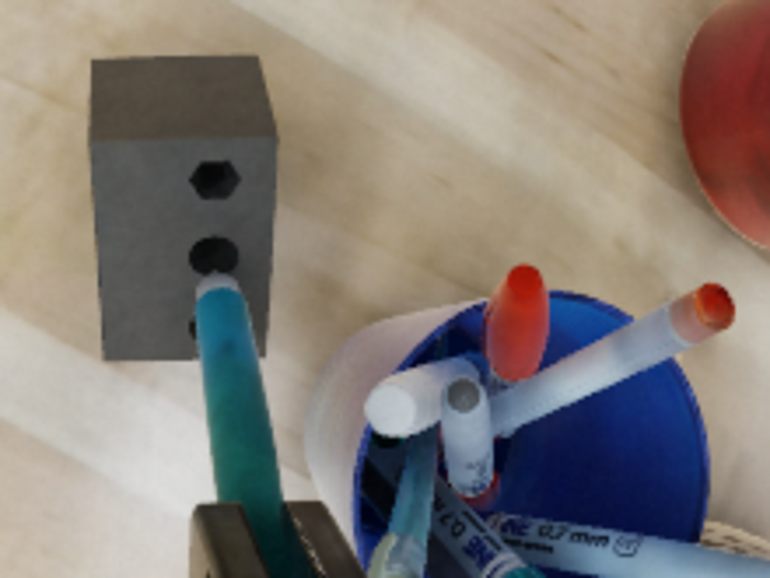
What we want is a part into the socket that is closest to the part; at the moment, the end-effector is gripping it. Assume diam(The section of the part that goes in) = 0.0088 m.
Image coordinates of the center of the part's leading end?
[214, 272]

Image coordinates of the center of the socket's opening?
[214, 257]

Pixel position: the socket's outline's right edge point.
[239, 254]

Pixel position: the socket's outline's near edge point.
[211, 236]

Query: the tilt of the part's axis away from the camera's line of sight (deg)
30.5 degrees

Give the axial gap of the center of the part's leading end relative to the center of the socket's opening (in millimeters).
1.0 mm

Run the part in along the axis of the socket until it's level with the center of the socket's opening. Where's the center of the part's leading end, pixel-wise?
[214, 269]

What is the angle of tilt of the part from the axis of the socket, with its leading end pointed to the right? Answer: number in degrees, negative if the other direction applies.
-1.7

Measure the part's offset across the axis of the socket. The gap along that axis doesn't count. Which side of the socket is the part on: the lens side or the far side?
the far side

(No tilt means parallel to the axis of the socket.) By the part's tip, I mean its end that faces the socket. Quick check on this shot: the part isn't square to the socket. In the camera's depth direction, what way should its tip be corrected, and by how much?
Toward the camera, 6.9°
